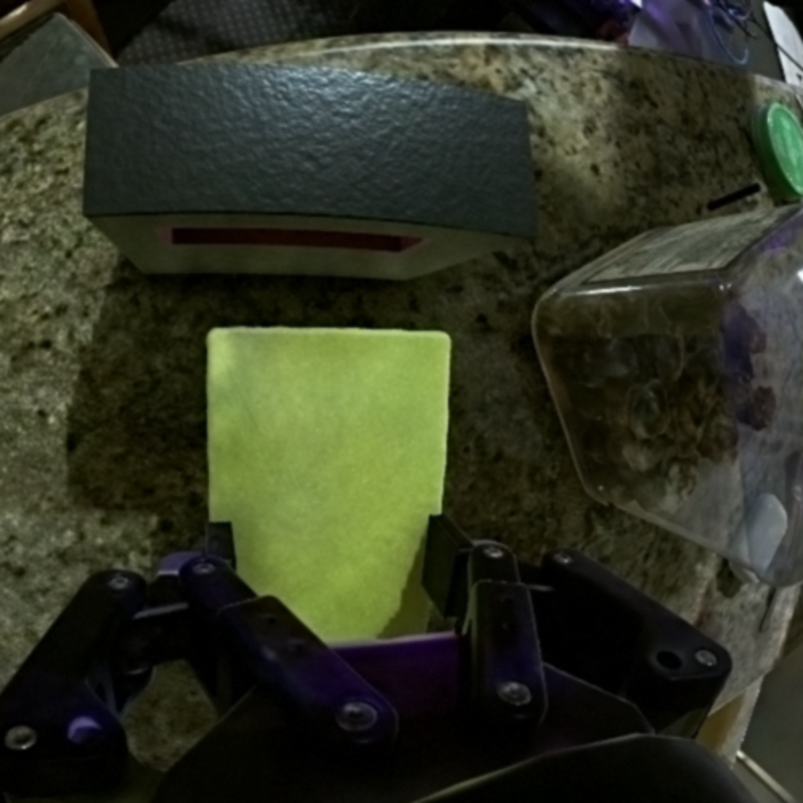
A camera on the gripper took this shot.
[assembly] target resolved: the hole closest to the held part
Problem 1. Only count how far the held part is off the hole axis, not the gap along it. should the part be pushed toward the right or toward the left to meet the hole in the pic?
toward the left
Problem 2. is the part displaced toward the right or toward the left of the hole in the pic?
toward the right
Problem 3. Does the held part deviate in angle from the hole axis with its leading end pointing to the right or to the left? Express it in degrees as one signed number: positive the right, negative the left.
-1
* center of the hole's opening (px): [294, 238]
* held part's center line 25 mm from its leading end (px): [326, 415]
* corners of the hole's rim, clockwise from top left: [164, 228], [427, 238], [399, 252], [172, 244]
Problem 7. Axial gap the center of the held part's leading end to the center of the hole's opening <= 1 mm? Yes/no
no
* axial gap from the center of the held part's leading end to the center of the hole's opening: 25.7 mm
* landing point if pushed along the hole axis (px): [327, 239]
